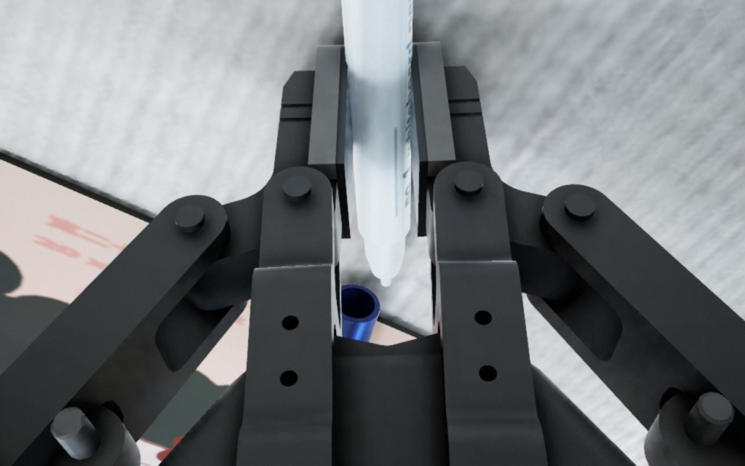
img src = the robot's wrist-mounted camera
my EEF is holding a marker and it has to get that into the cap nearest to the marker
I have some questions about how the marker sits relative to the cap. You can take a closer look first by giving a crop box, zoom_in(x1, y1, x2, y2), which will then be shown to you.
zoom_in(310, 190, 490, 370)
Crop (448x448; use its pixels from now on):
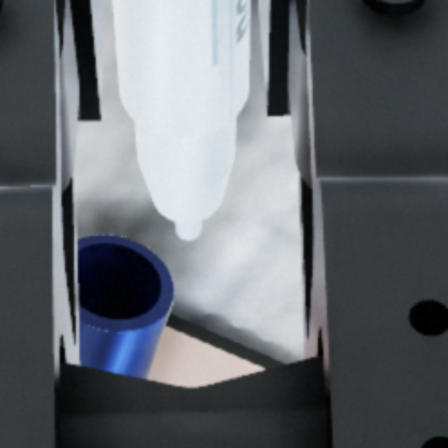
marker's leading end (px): (188, 230)
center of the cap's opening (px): (112, 280)
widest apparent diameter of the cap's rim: 99 px
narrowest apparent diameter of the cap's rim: 74 px
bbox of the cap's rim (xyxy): [64, 243, 161, 319]
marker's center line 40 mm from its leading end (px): (181, 1)
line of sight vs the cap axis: 42.1°
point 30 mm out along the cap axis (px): (164, 96)
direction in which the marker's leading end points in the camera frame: [0.03, 0.62, 0.79]
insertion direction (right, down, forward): [-0.20, 0.71, 0.68]

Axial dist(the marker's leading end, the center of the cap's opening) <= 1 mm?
no
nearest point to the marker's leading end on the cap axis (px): (122, 246)
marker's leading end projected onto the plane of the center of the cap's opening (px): (178, 263)

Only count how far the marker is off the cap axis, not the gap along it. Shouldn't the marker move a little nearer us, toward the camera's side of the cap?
Yes

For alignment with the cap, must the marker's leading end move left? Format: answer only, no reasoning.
yes

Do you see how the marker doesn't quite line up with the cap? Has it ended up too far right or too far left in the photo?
It's ended up too far right.

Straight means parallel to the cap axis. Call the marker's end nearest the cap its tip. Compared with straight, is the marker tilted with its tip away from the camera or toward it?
It's tilted with its tip away from the camera.

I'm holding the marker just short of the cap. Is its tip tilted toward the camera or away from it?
Away from the camera.

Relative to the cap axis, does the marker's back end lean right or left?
left

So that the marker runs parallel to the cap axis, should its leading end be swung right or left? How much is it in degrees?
left, 11.0°
